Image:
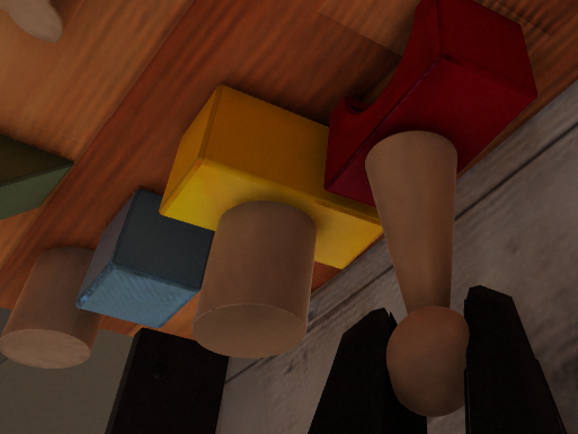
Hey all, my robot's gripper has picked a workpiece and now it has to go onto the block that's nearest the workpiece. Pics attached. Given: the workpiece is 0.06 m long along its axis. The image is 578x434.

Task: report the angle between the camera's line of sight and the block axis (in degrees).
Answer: 50 degrees
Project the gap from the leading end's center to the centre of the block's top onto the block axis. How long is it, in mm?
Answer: 2 mm
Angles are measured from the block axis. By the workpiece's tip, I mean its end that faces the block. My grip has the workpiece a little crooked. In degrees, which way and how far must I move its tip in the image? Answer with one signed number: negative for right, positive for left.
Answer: -4°
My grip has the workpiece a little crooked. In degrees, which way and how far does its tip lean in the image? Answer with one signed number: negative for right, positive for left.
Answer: 4°
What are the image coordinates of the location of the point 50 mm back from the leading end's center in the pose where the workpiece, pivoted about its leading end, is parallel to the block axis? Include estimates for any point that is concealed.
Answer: (418, 357)
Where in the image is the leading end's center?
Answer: (411, 159)
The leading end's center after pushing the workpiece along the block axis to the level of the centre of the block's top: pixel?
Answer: (411, 152)
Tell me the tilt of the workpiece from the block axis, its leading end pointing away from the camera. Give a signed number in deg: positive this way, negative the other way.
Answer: -1
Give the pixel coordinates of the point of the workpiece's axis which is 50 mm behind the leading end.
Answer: (434, 358)
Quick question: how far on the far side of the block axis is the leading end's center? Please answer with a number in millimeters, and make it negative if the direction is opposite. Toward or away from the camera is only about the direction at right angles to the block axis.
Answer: 2
